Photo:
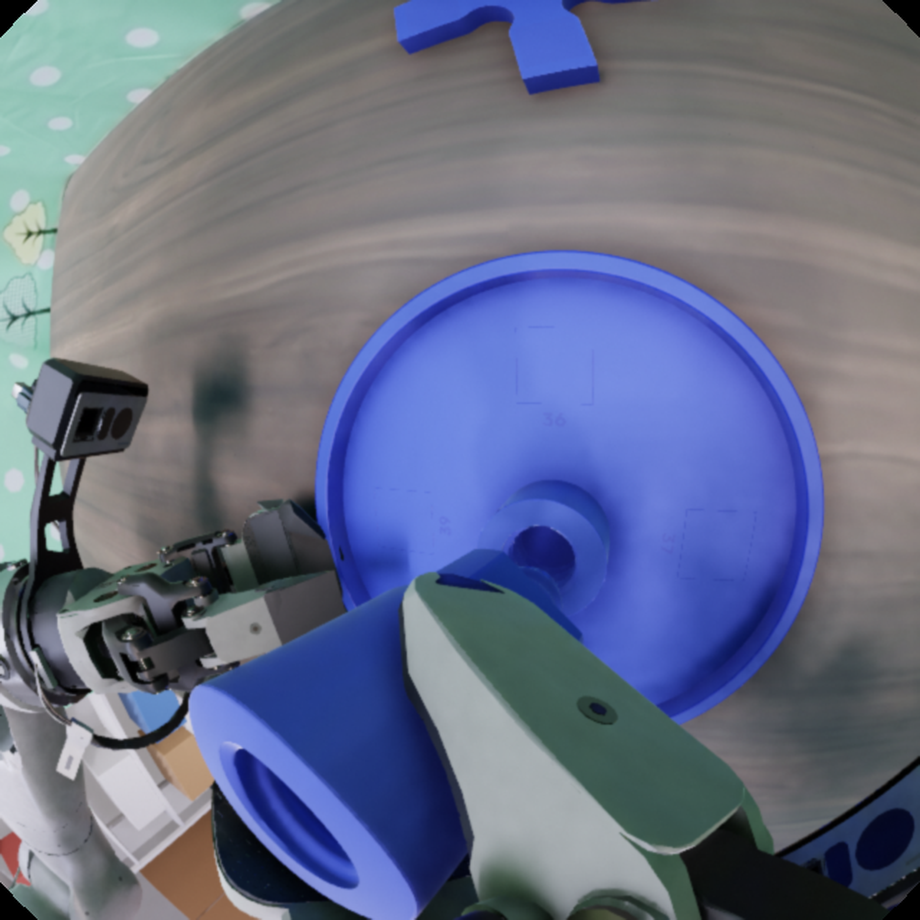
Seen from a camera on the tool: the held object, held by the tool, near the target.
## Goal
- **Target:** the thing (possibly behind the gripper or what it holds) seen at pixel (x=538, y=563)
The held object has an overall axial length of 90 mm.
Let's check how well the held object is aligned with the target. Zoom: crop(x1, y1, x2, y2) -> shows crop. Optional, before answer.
crop(270, 430, 650, 810)
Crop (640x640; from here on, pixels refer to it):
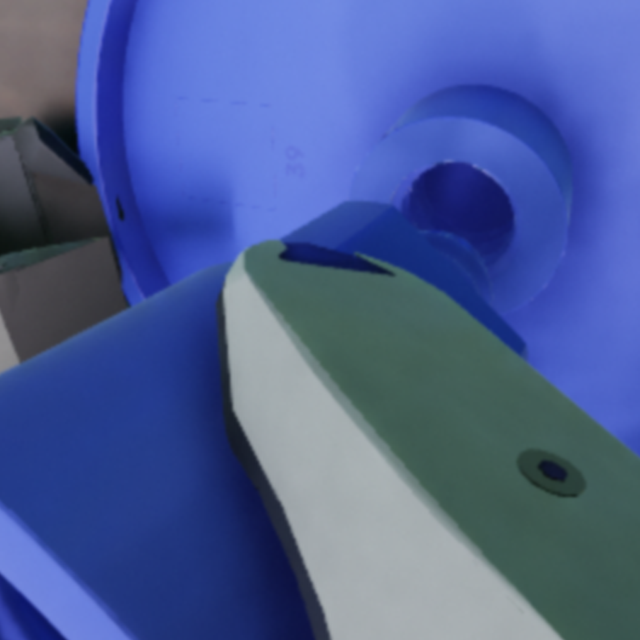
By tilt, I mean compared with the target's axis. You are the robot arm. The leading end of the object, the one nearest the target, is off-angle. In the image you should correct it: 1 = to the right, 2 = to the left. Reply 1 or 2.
2
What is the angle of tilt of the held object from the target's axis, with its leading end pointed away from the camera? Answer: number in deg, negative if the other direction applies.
2
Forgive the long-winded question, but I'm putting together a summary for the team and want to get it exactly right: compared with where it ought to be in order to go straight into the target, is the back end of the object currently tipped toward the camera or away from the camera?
Toward
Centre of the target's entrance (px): (451, 225)
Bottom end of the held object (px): (440, 276)
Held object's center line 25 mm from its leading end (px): (378, 341)
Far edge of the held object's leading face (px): (420, 315)
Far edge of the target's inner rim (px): (427, 278)
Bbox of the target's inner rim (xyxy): [387, 161, 519, 284]
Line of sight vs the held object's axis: 30°
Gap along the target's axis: 17.7 mm
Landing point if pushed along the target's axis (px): (460, 232)
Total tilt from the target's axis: 9°
